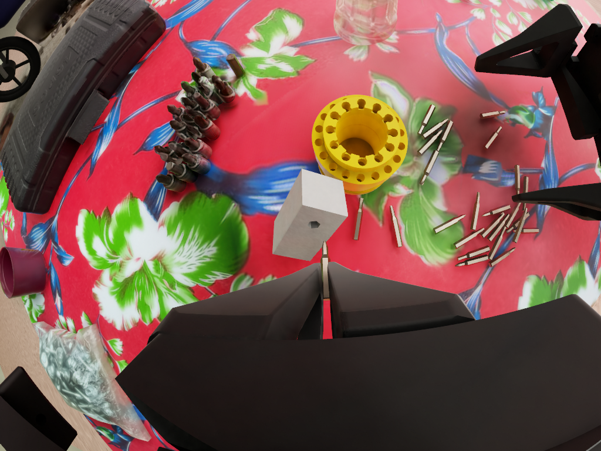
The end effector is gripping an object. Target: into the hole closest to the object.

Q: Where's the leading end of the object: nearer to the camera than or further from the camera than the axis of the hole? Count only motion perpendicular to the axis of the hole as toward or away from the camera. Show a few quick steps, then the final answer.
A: Leading end at [324, 241], hole at [313, 224]
Gap along the axis ≈ 4.7 mm
Pushed straight in, it lands at [324, 232]
Its miss has a component of 8.5 px further from the camera
Scale that way ≈ 1.31 px/mm
Offset = 8.5 / 1.31 = 6.5 mm
=> Further

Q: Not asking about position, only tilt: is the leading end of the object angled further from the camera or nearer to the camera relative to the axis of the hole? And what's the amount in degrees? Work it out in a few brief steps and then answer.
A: If it were straight, the object would be seen about 56° from end-on
It's seen about 64° from end-on
Its back end leans 64 - 56 = 8° further from the camera, so its leading end points nearer to the camera
=> Nearer, 8°

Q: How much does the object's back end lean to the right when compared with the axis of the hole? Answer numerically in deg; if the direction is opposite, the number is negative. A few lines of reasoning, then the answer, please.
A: Leading end at [324, 241]
20 mm back along its center line: [326, 283]
If it were straight, that would be at [327, 281]
The difference has a component of 1.1 px to the left
At about 2.39 px/mm, that's 1.1 / 2.39 = 0.5 mm
Its back end leans asin(0.5 / 20) = 1° that way, so its leading end points to the right
=> -1

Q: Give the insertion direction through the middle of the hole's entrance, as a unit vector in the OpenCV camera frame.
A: [-0.01, -0.80, 0.60]

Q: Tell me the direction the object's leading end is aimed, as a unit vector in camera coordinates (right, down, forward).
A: [0.00, -0.87, 0.49]

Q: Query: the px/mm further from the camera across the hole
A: 1.4
